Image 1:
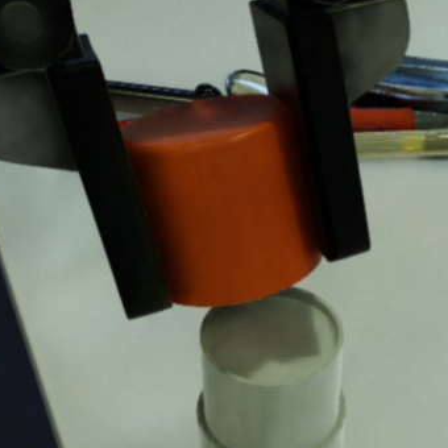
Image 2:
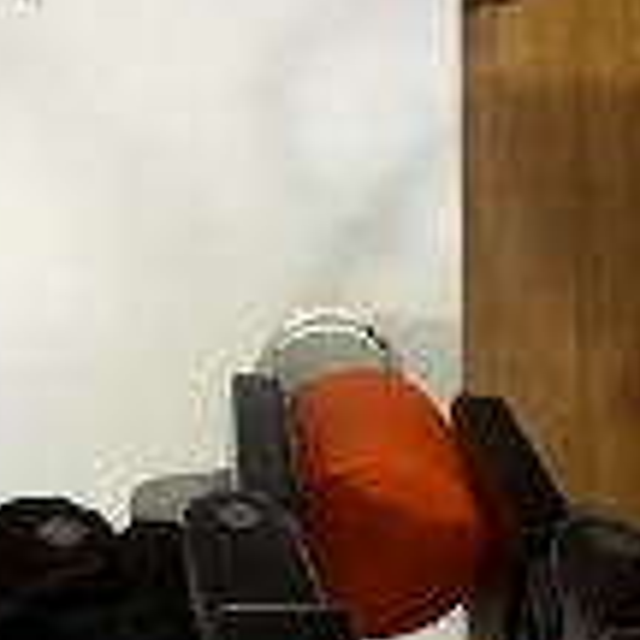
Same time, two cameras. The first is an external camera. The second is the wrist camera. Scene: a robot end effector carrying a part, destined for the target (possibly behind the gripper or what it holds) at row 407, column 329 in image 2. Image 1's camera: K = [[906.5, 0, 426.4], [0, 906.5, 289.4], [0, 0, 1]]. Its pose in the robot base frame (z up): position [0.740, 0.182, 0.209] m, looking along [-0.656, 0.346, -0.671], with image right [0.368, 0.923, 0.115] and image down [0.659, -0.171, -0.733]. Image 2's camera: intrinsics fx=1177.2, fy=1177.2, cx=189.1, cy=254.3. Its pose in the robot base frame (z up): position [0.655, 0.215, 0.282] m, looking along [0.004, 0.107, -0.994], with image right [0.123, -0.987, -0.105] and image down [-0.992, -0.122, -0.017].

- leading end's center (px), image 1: (239, 267)
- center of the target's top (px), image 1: (272, 332)
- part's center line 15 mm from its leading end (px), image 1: (218, 181)
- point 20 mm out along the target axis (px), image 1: (272, 241)
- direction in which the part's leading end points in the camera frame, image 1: [0.13, 0.89, 0.45]
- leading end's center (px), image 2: (355, 454)
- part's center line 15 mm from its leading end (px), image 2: (367, 510)
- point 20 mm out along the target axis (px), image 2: (331, 423)
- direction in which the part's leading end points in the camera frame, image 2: [0.02, -0.33, 0.94]
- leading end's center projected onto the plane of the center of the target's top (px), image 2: (352, 443)
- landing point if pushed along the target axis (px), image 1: (241, 316)
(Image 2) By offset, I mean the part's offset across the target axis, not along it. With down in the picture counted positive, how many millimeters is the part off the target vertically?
5.5 mm
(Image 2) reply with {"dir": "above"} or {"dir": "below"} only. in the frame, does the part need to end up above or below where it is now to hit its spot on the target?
{"dir": "above"}
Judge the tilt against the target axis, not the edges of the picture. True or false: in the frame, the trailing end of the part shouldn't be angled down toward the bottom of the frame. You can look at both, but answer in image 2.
True
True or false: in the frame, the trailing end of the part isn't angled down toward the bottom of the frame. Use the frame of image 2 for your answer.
False
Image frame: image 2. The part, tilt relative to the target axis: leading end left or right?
left
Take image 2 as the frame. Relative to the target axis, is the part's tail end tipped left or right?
right
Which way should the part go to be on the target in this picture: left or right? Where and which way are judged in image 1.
right
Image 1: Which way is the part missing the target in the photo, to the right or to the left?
It's missing it to the left.
